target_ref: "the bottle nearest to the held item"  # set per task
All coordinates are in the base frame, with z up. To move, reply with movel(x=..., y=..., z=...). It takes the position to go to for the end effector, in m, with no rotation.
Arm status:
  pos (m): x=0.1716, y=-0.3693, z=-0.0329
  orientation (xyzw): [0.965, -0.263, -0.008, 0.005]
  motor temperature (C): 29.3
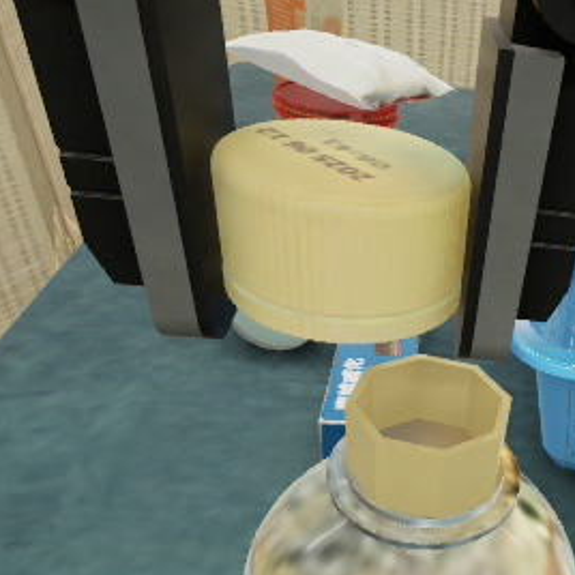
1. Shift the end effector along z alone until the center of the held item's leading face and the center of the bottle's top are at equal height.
movel(x=0.1716, y=-0.3693, z=-0.0499)
